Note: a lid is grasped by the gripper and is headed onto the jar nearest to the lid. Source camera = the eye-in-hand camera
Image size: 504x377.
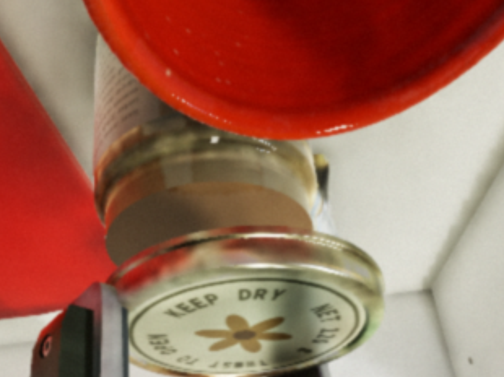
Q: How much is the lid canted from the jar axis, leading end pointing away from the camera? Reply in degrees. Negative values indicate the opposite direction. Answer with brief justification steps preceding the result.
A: If it were straight, the lid would be seen about 67° from end-on
It's seen about 63° from end-on
Its tail end leans 67 - 63 = 4° toward the camera, so its leading end points away from the camera
=> 4
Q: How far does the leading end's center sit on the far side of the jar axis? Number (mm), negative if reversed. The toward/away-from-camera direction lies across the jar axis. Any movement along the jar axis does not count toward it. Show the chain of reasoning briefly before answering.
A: Leading end at x=242, y=307, jar at x=211, y=246
Gap along the axis ≈ 31.0 mm
Pushed straight on, it lands at x=231, y=210
Its miss has a component of 34.0 px toward the camera
Scale that way ≈ 1.76 px/mm
Offset = 34.0 / 1.76 = 19.3 mm
=> -19.3
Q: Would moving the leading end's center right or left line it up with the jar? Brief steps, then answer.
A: Leading end at x=242, y=307, jar at x=211, y=246
Gap along the axis ≈ 31.0 mm
Pushed straight on, it lands at x=231, y=210
Its miss has a component of 23.9 px right
Scale that way ≈ 3.24 px/mm
Offset = 23.9 / 3.24 = 7.4 mm
=> Left
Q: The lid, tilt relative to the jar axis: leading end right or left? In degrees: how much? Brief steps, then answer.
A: Leading end at x=242, y=307
10 mm back along its center line: x=245, y=341
If it were straight, that would be at x=246, y=342
The difference has a component of 1.0 px left
At about 3.86 px/mm, that's 1.0 / 3.86 = 0.3 mm
Its tail end leans asin(0.3 / 10) = 2° that way, so its leading end points right
=> 2 deg right
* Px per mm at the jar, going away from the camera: 1.6
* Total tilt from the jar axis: 3 deg
